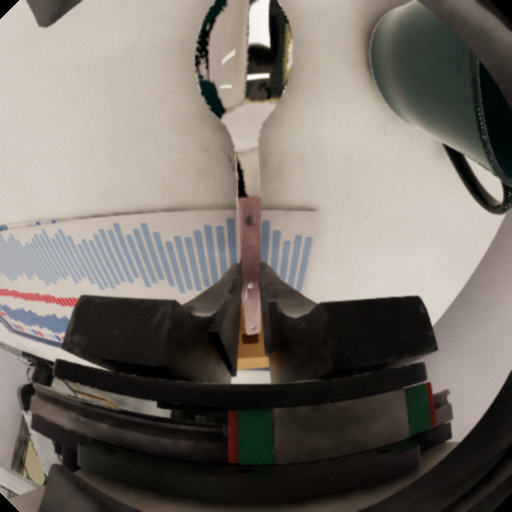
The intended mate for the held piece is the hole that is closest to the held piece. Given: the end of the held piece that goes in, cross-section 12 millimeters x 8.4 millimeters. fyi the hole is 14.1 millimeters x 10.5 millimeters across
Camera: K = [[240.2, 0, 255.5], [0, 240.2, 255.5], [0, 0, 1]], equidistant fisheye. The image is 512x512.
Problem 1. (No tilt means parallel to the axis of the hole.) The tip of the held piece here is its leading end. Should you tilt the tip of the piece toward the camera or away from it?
away
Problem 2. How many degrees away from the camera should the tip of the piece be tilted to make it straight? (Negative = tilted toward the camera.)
3°
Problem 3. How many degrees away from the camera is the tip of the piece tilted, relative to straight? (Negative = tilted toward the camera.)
-3°
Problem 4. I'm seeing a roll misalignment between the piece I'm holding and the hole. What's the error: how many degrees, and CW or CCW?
8° CCW
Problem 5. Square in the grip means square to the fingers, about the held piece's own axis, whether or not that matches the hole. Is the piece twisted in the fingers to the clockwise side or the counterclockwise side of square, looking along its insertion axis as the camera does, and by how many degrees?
the counterclockwise side, 13 degrees
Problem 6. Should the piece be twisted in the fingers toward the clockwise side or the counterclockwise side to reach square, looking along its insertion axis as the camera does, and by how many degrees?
the clockwise side, 13 degrees
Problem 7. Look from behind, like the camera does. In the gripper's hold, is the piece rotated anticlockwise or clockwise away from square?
It's rotated anticlockwise by 13 degrees.
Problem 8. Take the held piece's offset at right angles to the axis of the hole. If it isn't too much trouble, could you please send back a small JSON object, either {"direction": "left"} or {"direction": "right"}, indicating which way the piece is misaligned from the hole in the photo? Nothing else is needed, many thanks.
{"direction": "right"}
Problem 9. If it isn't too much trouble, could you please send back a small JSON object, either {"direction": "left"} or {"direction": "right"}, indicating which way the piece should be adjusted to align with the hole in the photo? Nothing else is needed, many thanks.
{"direction": "left"}
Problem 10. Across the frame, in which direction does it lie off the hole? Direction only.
right
